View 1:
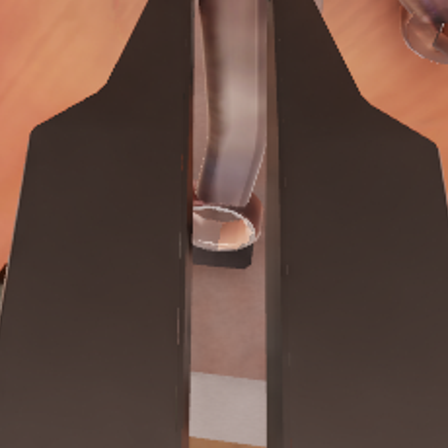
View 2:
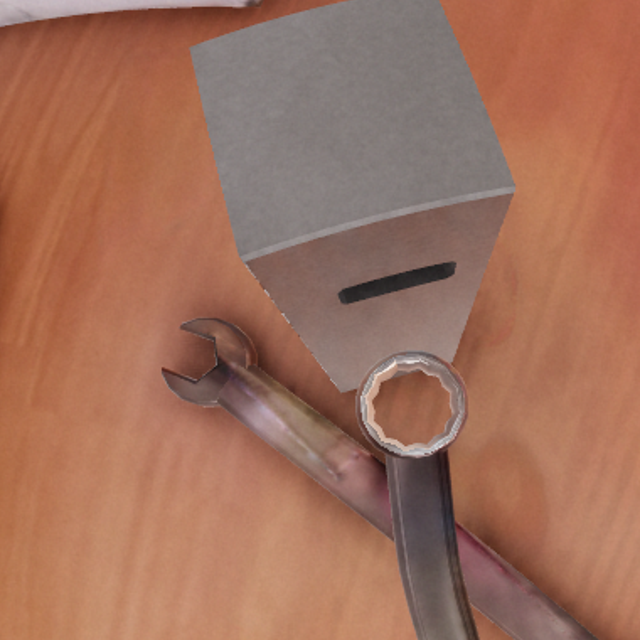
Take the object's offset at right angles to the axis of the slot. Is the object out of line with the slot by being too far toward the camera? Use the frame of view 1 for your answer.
Yes
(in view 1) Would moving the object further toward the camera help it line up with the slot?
No
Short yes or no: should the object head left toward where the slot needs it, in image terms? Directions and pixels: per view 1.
Yes
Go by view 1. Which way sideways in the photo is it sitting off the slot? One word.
right
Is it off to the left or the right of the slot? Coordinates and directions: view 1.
right
